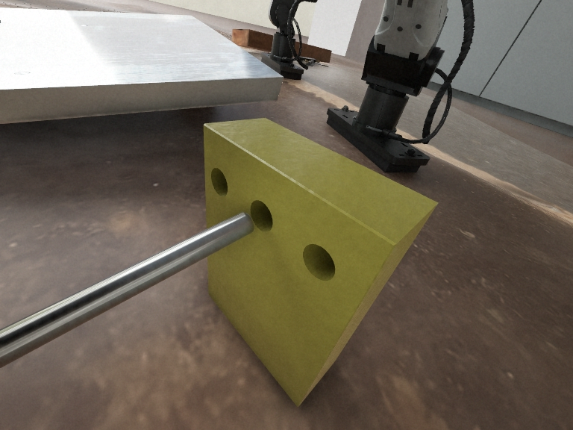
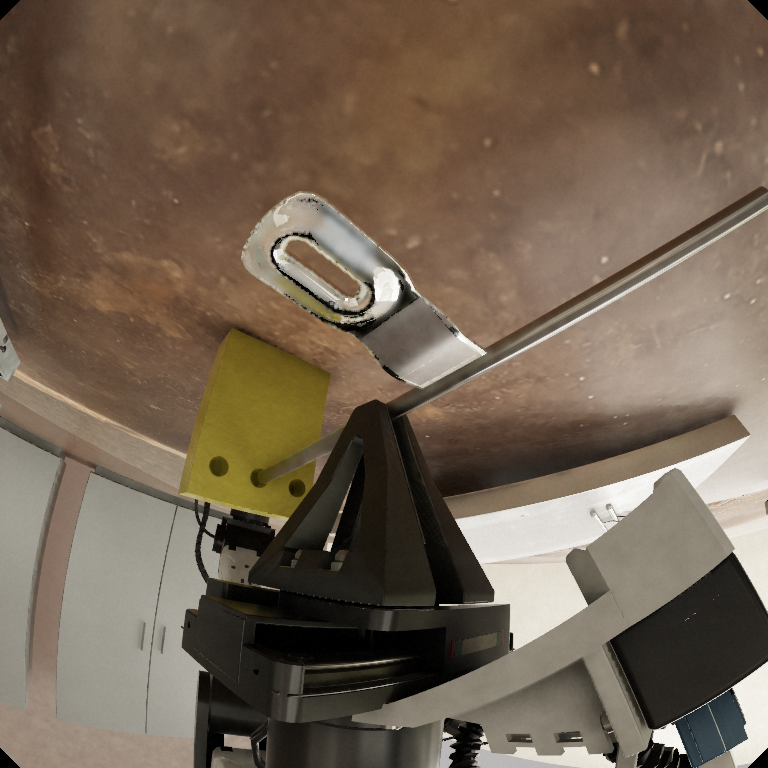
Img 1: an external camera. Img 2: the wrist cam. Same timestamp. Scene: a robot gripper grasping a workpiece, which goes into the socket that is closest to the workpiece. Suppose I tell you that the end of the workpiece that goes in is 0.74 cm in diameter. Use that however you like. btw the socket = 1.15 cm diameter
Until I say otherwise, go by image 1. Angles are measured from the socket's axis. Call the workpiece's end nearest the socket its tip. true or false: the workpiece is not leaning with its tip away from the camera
true
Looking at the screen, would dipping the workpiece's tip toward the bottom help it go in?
Yes
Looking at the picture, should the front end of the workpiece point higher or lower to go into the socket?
lower
